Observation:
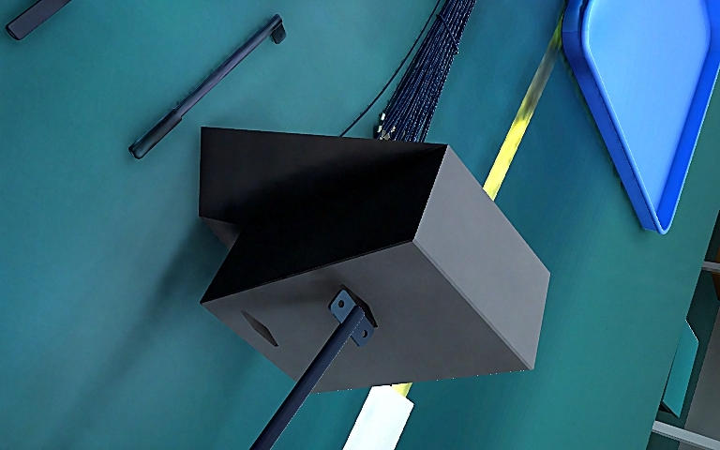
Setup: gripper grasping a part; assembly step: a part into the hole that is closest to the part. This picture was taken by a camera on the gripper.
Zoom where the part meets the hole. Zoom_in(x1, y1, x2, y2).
zoom_in(160, 100, 510, 450)
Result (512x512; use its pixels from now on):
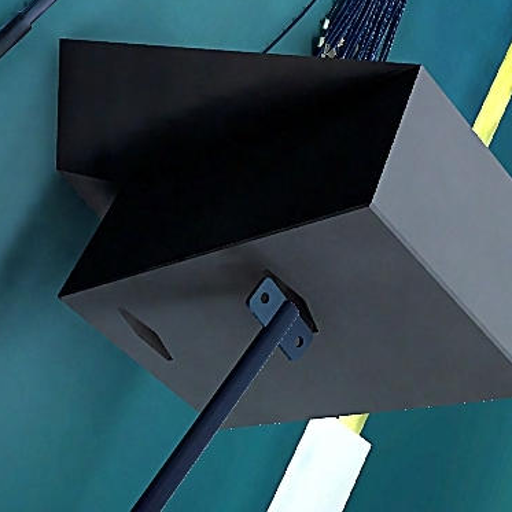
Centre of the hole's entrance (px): (292, 301)
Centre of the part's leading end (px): (291, 306)
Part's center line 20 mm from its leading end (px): (234, 385)
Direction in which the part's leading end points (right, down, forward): [0.53, -0.69, 0.50]
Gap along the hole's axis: 5.4 mm
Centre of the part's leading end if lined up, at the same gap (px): (283, 322)
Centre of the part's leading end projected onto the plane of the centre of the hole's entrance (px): (299, 284)
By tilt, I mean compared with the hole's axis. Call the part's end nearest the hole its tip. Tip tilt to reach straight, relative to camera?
7° away from the camera.
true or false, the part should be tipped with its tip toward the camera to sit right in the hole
false
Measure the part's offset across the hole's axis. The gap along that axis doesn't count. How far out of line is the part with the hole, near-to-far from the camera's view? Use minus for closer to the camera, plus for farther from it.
-7.2 mm
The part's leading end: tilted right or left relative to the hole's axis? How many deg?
Right, 13°
